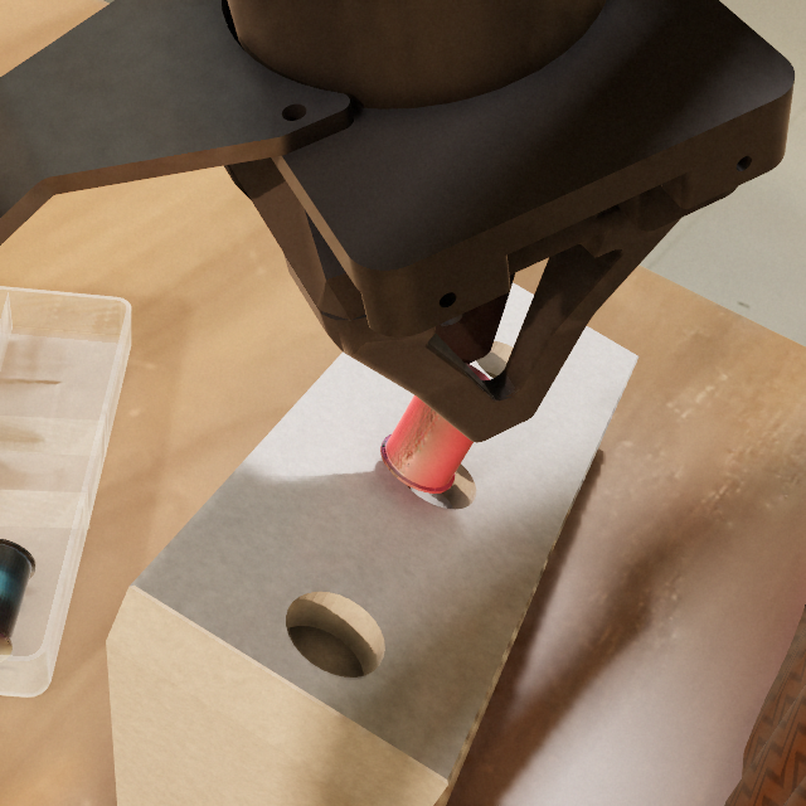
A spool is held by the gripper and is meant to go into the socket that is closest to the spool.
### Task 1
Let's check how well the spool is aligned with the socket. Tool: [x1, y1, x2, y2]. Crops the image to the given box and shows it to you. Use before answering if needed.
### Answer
[280, 390, 490, 600]
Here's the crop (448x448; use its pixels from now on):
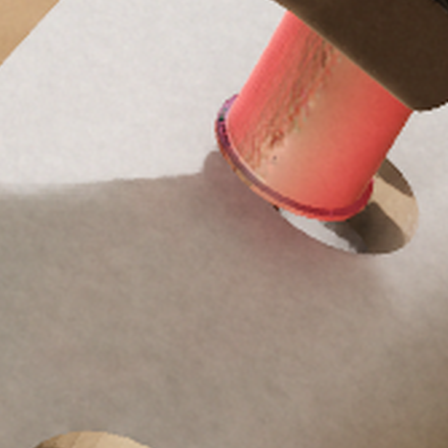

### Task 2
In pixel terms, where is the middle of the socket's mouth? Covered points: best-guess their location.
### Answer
[335, 184]

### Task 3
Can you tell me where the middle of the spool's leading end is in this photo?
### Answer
[291, 160]

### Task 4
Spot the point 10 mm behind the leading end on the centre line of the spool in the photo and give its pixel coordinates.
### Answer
[333, 89]

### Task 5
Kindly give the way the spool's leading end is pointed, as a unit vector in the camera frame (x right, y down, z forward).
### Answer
[-0.41, 0.73, 0.55]

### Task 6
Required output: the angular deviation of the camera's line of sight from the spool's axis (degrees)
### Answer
55

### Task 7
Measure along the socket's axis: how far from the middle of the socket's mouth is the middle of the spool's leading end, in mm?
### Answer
3.9 mm

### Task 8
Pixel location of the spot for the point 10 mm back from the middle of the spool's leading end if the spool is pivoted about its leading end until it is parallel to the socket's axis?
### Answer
[332, 89]

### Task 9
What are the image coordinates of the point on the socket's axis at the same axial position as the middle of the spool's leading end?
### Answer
[350, 158]

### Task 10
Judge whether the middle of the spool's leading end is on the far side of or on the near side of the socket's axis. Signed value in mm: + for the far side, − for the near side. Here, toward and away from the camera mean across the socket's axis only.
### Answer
-5.6

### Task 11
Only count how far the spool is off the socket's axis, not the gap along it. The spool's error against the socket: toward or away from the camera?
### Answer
Toward

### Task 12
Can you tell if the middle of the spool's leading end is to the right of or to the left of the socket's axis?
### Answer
left

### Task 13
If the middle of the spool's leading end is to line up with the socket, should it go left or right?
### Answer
right
